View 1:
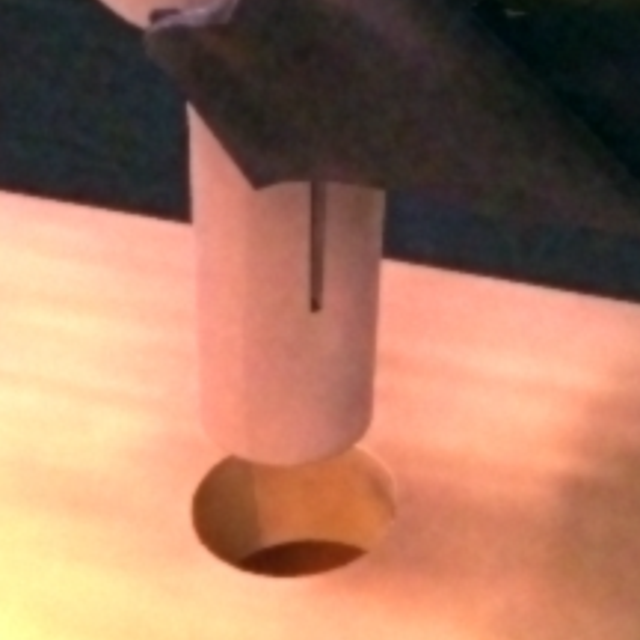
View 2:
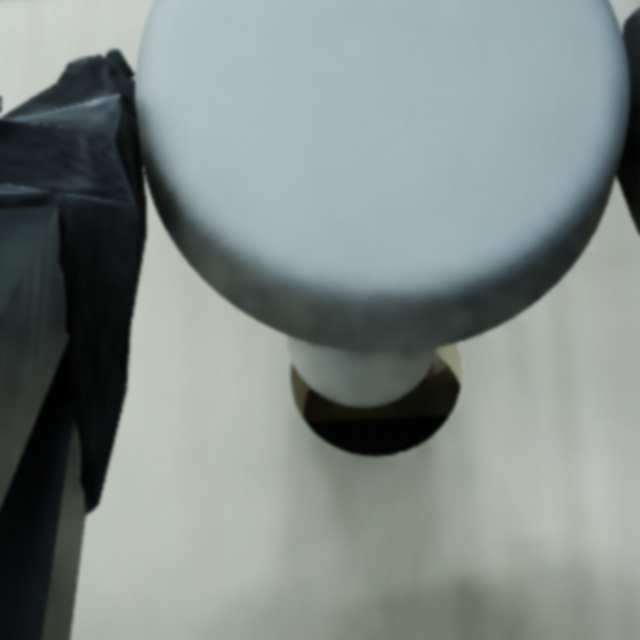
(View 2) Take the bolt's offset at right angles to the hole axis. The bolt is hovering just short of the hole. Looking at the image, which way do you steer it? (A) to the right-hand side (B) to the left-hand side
A

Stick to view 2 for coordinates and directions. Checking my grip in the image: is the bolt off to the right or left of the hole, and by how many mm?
Left, 0.6 mm

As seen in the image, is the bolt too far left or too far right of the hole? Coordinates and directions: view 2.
Too far left

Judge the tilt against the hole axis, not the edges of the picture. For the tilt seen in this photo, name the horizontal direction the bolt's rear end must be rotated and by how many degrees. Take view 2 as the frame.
Left, 5°

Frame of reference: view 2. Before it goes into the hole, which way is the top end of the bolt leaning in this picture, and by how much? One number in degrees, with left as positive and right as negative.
-5°

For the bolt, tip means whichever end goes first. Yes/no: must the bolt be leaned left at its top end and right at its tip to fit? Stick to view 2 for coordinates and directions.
yes

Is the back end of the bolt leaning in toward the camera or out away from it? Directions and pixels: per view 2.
toward
